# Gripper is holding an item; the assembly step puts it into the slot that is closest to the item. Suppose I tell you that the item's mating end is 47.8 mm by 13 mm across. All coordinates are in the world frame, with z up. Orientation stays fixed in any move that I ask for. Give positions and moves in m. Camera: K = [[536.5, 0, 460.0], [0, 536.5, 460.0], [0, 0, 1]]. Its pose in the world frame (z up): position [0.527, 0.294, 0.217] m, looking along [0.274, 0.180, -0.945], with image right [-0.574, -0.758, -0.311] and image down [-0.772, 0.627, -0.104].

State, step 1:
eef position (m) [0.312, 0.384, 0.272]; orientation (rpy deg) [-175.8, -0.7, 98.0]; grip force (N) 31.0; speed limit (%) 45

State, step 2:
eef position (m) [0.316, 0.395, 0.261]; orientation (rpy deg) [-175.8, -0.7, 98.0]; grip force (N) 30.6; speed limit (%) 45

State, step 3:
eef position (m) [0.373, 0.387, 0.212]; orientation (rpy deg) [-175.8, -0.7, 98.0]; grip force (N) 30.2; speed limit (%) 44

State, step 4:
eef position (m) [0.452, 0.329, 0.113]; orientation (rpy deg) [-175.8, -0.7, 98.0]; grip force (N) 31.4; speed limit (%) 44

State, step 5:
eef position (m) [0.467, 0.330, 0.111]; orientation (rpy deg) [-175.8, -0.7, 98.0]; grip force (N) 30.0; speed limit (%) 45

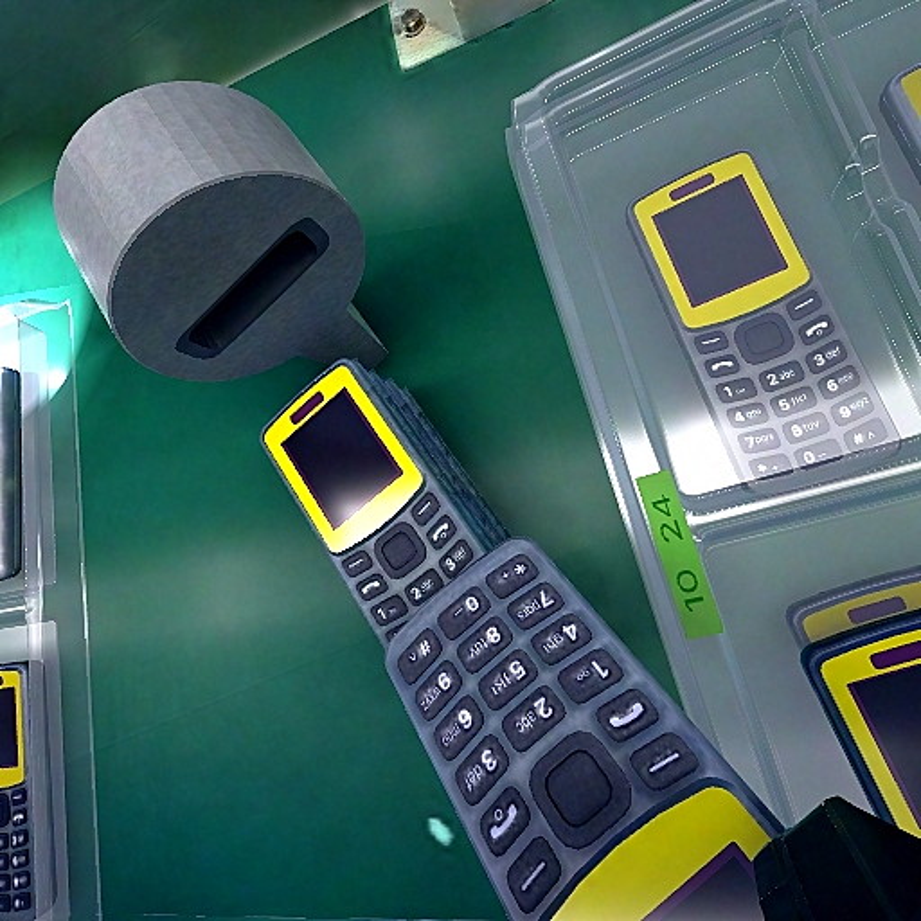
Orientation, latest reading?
[-175.8, -0.7, 98.0]

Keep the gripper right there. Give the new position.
[0.467, 0.330, 0.111]

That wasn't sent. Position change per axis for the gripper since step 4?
[0.015, 0.001, -0.002]

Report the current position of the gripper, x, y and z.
[0.467, 0.330, 0.111]
